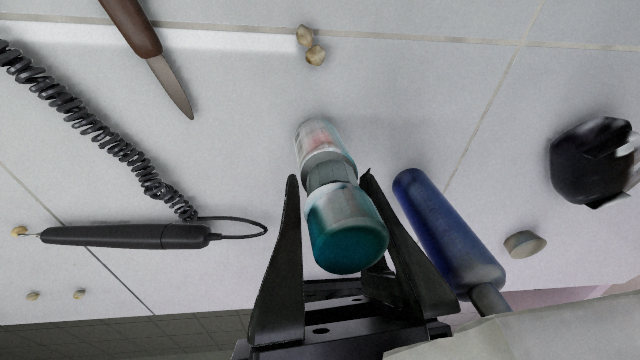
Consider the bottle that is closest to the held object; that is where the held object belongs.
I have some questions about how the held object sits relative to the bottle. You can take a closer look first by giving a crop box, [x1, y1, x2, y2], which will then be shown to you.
[270, 150, 410, 290]
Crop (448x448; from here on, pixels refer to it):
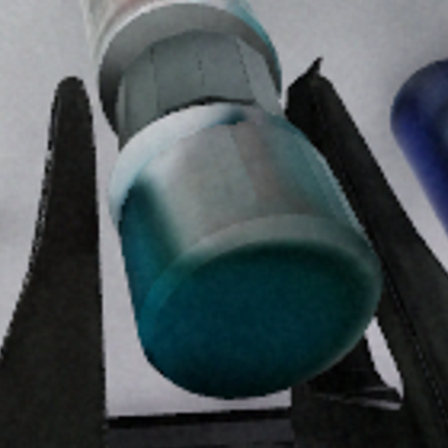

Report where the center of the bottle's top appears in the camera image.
(209, 166)

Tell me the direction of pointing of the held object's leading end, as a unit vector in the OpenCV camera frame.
[-0.14, -0.63, 0.77]

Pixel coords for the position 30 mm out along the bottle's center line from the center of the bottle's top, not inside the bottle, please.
(240, 315)

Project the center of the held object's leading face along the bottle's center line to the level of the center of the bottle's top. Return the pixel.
(208, 170)

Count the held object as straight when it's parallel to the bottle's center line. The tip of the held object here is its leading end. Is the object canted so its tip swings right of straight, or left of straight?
Left

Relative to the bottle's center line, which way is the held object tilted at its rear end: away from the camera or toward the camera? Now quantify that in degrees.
Away, 3°
